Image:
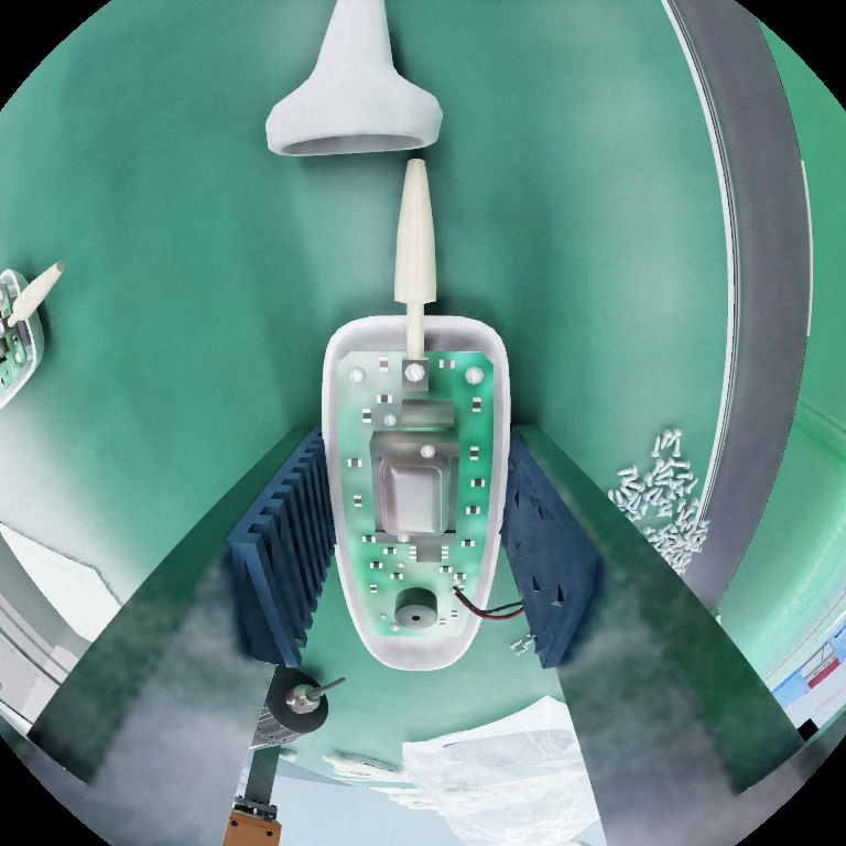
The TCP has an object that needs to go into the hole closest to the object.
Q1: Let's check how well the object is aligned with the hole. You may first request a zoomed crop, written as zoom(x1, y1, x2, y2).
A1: zoom(270, 20, 630, 380)
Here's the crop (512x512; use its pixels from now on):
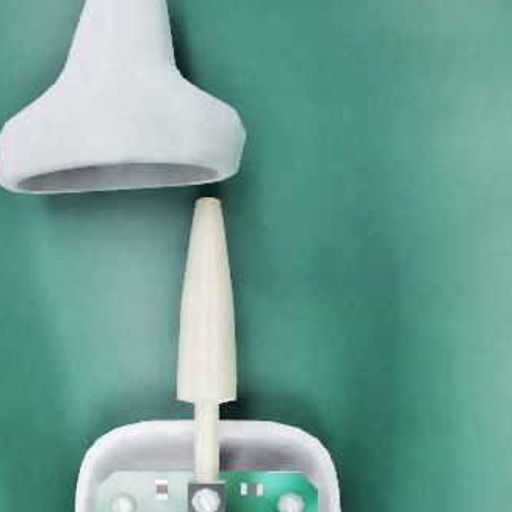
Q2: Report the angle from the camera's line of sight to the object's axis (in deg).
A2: 66.3
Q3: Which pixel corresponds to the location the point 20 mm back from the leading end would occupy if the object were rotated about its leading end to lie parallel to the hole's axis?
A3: [204, 361]
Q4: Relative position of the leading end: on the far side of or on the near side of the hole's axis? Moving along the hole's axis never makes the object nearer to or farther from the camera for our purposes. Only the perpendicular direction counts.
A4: Far side
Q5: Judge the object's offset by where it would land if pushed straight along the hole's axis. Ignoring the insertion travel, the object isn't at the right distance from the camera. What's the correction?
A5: Bring it closer to the camera.
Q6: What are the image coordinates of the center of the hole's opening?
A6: [114, 176]
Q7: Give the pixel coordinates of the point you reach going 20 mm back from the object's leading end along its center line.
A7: [207, 360]
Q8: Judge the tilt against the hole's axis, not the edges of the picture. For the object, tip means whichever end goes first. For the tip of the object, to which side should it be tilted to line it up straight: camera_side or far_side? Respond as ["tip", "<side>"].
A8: ["tip", "camera_side"]
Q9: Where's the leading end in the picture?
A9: [208, 201]
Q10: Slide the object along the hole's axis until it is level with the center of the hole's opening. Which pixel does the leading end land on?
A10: [208, 189]
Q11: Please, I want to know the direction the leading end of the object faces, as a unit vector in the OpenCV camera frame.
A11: [0.00, -0.95, -0.30]
